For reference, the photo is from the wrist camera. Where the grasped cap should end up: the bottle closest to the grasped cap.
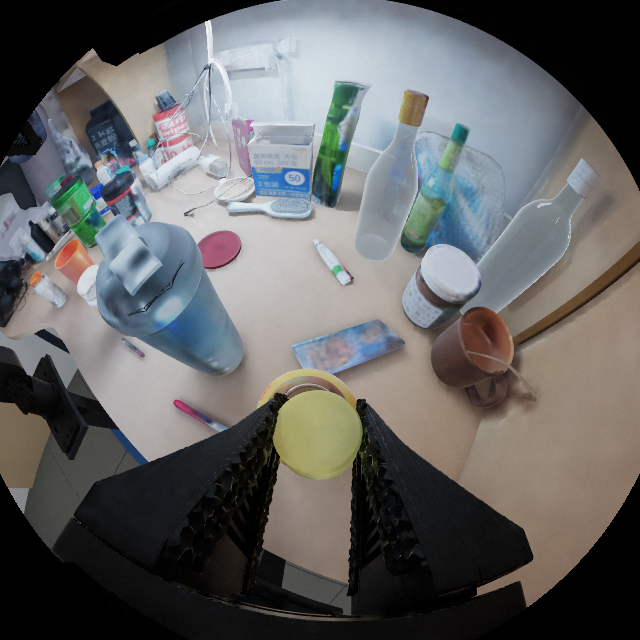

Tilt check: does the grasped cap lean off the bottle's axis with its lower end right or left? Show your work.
Lower end at (318, 441)
10 mm back along its center line: (317, 434)
If it were straight, that would be at (320, 442)
The difference has a component of 2.3 px left
At about 2.92 px/mm, that's 2.3 / 2.92 = 0.8 mm
Its rear end leans asin(0.8 / 10) = 5° that way, so its lower end points right
=> right
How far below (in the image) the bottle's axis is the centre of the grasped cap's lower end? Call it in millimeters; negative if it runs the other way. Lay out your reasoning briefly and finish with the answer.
Lower end at (318, 441), bottle at (308, 413)
Gap along the axis ≈ 6.7 mm
Pushed straight on, it lands at (317, 440)
Its miss has a component of 27.2 px down in the image
Scale that way ≈ 2.36 px/mm
Offset = 27.2 / 2.36 = 11.5 mm
=> 11.5
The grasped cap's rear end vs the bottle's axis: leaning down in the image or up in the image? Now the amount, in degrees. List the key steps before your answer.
Lower end at (318, 441)
10 mm back along its center line: (317, 434)
If it were straight, that would be at (320, 442)
The difference has a component of 8.0 px up in the image
At about 2.81 px/mm, that's 8.0 / 2.81 = 2.8 mm
Its rear end leans asin(2.8 / 10) = 16° that way, so its lower end points down in the image
=> 16 degrees up
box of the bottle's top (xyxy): [278, 384, 338, 442]
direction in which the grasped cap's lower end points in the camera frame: [0.03, 0.67, 0.74]
